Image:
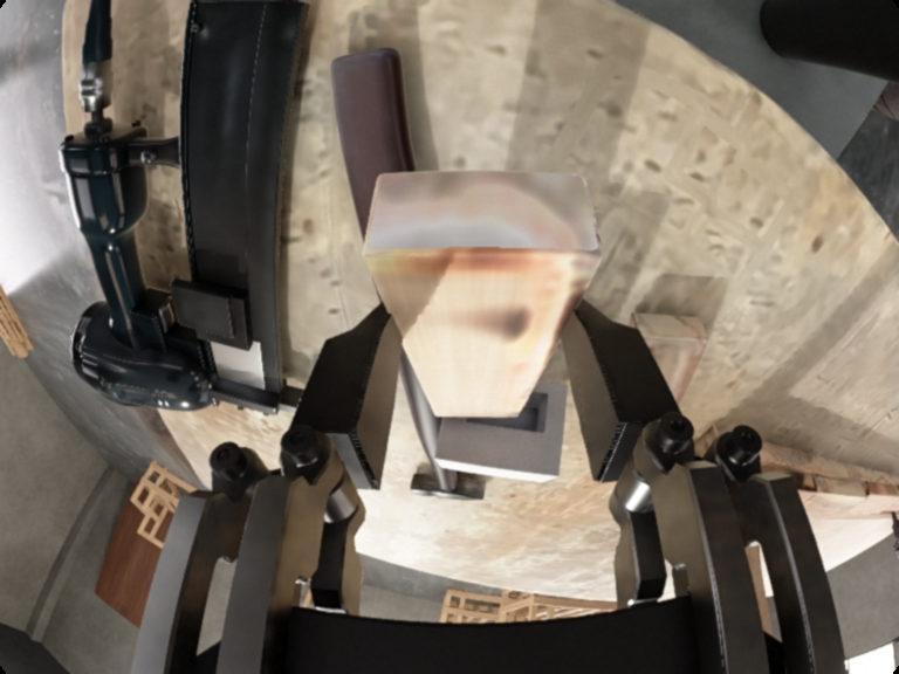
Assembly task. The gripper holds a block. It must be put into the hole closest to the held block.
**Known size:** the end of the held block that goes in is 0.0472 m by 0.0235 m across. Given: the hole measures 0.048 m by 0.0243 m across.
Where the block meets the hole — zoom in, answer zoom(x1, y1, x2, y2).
zoom(370, 170, 690, 490)
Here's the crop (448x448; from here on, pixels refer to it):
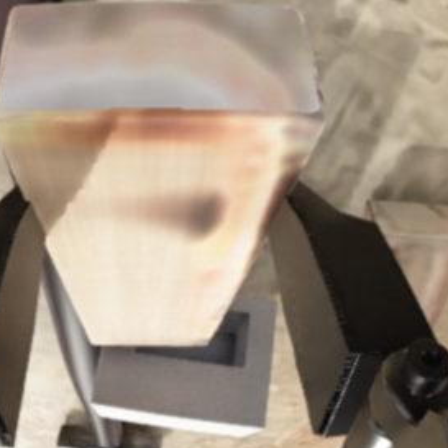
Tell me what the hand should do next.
Twist the block 9° clockwise, as seen from its tail end. Move the block 18 mm to the right and 1 mm toward the viewer. Then guide it straight in.
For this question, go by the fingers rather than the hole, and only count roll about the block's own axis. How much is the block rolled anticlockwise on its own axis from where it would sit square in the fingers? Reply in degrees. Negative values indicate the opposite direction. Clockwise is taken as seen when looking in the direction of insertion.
-2
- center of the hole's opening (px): x=191, y=332
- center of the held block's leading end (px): x=149, y=318
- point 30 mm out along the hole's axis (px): x=198, y=312
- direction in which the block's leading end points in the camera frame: [0.06, 0.39, 0.92]
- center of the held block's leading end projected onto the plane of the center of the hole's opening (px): x=149, y=322
